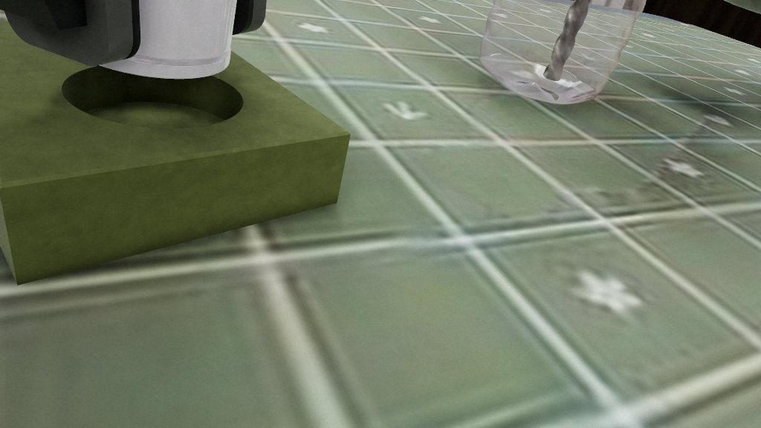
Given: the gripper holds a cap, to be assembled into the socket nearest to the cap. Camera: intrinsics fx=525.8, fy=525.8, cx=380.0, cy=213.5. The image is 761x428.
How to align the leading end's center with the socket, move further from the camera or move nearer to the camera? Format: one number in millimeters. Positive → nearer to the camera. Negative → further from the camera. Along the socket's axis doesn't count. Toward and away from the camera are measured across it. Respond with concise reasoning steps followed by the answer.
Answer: Leading end at (149, 46), socket at (157, 92)
Gap along the axis ≈ 9.8 mm
Pushed straight in, it lands at (149, 92)
Its miss has a component of 0.9 px nearer to the camera
Scale that way ≈ 1.8 px/mm
Offset = 0.9 / 1.8 = 0.5 mm
Final answer: -0.5
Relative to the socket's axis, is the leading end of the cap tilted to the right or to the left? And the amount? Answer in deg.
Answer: 3 degrees left
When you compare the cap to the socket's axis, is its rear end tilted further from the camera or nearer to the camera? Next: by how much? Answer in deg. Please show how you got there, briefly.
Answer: If it were straight, the cap would be seen about 72° from end-on
It's seen about 70° from end-on
Its rear end leans 72 - 70 = 2° nearer to the camera, so its leading end points further from the camera
Final answer: 2 degrees nearer
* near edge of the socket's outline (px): (159, 128)
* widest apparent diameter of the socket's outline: 182 px
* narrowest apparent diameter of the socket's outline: 64 px
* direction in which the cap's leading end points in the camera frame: [-0.27, 0.81, 0.52]
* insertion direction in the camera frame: [-0.21, 0.83, 0.52]
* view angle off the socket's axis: 68 degrees
